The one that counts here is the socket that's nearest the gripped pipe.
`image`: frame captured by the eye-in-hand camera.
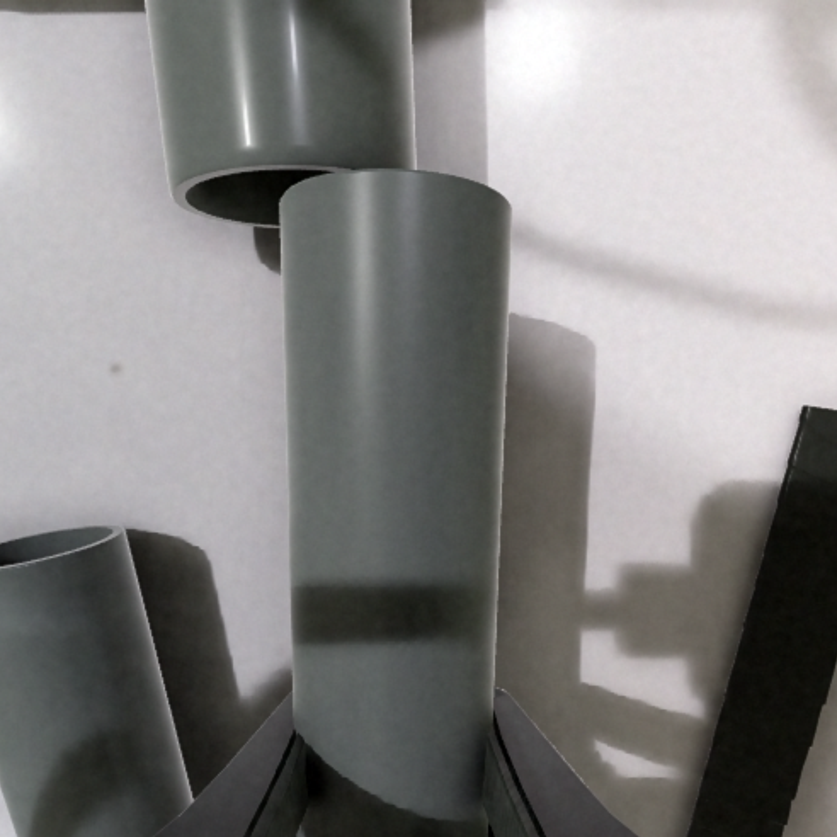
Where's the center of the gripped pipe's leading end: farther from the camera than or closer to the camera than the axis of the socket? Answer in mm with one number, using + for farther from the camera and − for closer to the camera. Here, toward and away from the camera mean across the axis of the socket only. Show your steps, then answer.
Leading end at (397, 210), socket at (297, 200)
Gap along the axis ≈ 4.7 mm
Pushed straight in, it lands at (395, 163)
Its miss has a component of 35.2 px closer to the camera
Scale that way ≈ 2.32 px/mm
Offset = 35.2 / 2.32 = 15.2 mm
Answer: -15.2

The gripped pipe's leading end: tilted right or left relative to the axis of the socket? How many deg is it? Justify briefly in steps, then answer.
Leading end at (397, 210)
50 mm back along its center line: (394, 625)
If it were straight, that would be at (415, 617)
The difference has a component of 22.1 px left
At about 7.54 px/mm, that's 22.1 / 7.54 = 2.9 mm
Its back end leans asin(2.9 / 50) = 3° that way, so its leading end points right
Answer: Right, 3°

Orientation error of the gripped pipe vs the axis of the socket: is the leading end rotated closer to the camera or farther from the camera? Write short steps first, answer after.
If it were straight, the gripped pipe would be seen about 77° from end-on
It's seen about 74° from end-on
Its back end leans 77 - 74 = 3° closer to the camera, so its leading end points farther from the camera
Answer: Farther
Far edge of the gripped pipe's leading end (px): (390, 239)
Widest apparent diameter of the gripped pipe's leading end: 233 px
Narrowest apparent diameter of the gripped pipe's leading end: 72 px
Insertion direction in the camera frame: [-0.04, -0.97, -0.26]
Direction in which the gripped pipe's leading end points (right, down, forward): [0.02, -0.98, -0.20]
